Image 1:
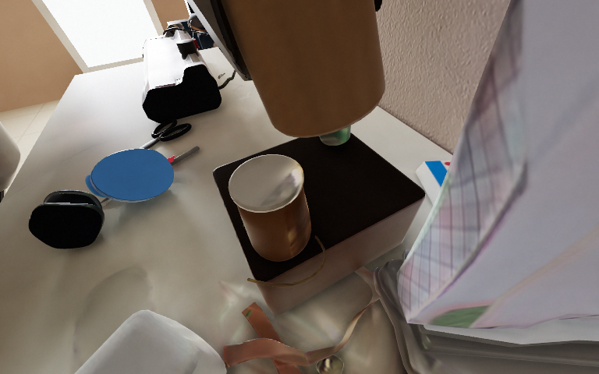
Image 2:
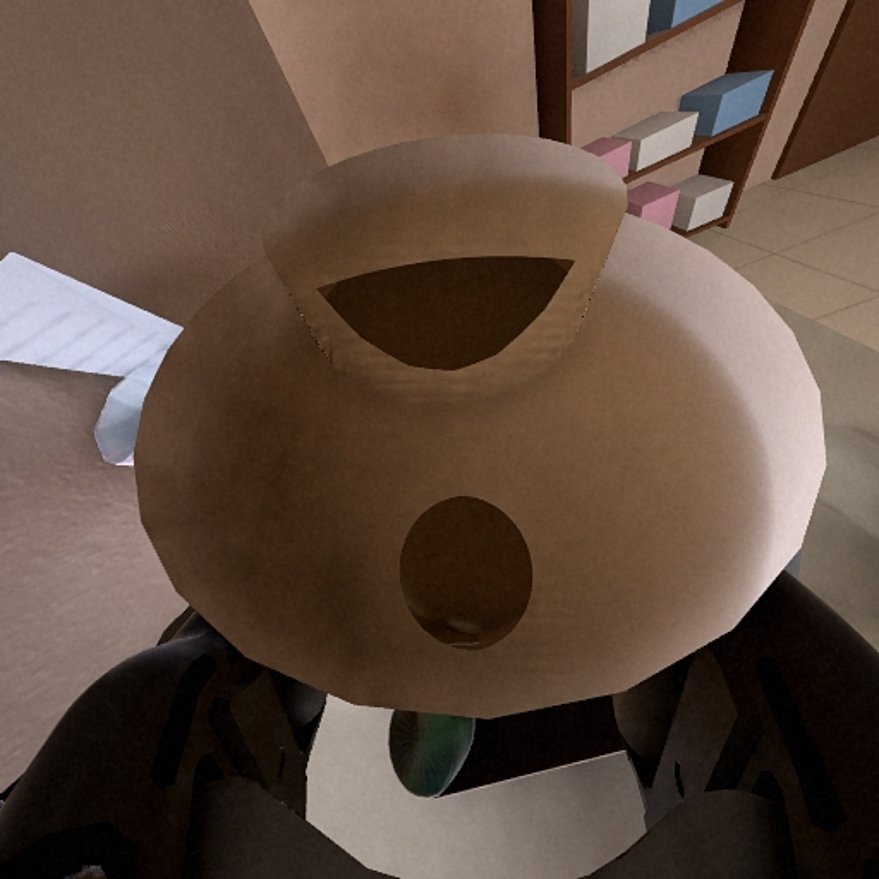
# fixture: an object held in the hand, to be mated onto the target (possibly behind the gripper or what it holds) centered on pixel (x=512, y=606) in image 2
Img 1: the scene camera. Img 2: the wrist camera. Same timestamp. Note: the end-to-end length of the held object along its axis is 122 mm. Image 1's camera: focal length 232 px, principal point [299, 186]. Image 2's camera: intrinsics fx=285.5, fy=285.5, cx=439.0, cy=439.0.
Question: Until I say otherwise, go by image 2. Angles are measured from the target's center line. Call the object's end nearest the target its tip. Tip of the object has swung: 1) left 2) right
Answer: 1
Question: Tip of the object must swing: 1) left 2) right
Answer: 2
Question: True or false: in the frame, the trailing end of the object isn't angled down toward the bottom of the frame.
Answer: False
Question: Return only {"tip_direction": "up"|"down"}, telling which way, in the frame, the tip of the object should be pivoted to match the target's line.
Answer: {"tip_direction": "down"}
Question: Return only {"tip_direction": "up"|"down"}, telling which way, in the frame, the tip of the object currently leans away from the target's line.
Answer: {"tip_direction": "up"}
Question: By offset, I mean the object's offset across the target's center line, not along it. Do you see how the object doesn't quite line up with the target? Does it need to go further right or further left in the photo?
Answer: It needs to go further right.
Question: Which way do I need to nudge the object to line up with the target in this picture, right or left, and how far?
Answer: Right, 7.7 mm
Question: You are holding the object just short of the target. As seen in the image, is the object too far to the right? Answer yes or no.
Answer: No
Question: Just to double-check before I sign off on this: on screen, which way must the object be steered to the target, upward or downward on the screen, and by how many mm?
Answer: Downward, 15.9 mm
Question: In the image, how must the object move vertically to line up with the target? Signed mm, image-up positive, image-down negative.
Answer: -15.9 mm
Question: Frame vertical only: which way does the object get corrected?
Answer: Toward the bottom
